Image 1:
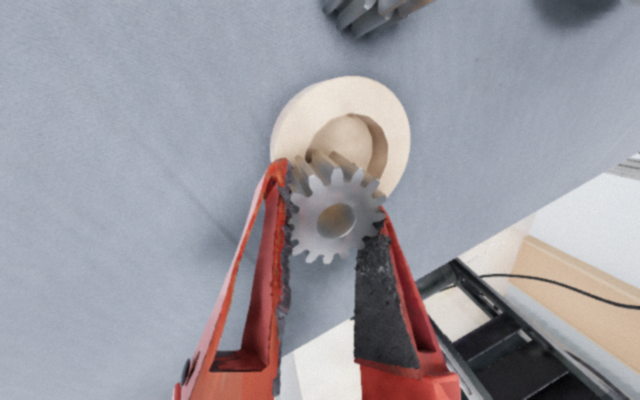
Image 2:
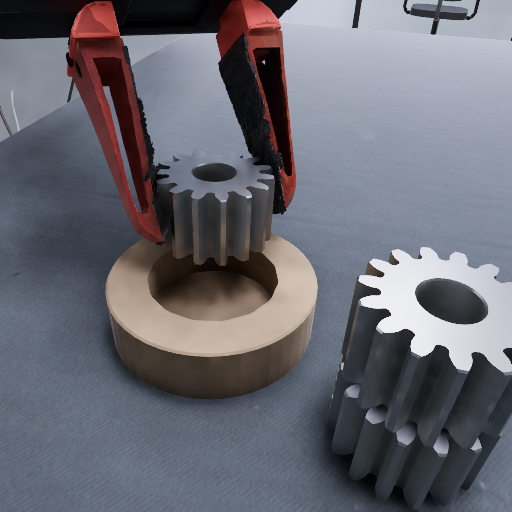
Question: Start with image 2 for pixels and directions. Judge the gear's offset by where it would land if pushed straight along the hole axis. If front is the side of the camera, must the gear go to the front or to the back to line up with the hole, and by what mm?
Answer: To the front, 20.8 mm.
